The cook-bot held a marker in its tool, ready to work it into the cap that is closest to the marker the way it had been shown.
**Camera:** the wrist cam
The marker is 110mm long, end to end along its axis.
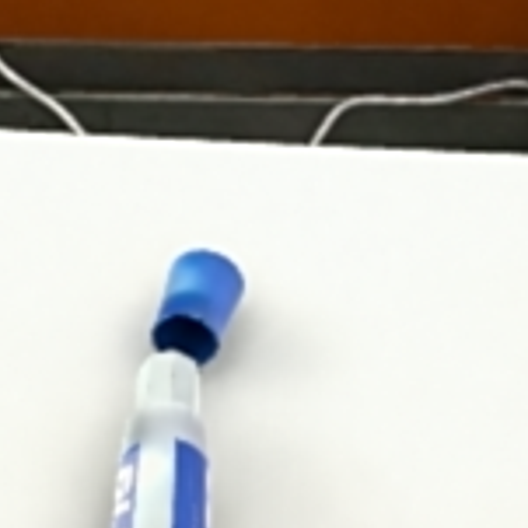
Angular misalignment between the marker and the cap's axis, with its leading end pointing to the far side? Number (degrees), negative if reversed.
7

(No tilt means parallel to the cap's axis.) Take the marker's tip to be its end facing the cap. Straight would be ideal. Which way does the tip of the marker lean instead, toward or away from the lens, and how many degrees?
Away from the lens, 7°

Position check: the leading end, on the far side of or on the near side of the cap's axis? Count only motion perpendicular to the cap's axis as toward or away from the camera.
Near side

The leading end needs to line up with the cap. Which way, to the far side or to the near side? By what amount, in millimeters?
3.9 mm to the far side

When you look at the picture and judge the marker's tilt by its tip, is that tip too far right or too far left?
The tip is too far left.

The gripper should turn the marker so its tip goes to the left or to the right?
So the tip goes to the right.
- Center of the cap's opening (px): (184, 340)
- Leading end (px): (169, 375)
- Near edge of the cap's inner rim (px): (193, 317)
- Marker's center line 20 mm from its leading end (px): (166, 435)
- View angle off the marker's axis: 36°
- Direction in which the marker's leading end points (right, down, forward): [0.03, -0.36, 0.93]
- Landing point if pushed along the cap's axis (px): (187, 327)
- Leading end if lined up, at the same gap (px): (166, 388)
